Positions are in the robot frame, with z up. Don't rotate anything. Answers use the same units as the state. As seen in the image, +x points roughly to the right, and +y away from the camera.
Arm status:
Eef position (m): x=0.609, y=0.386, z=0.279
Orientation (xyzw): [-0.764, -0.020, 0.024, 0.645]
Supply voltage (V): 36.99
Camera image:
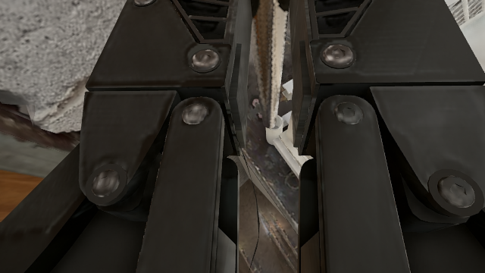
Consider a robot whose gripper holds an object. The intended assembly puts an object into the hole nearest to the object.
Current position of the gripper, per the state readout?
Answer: x=0.609, y=0.386, z=0.279
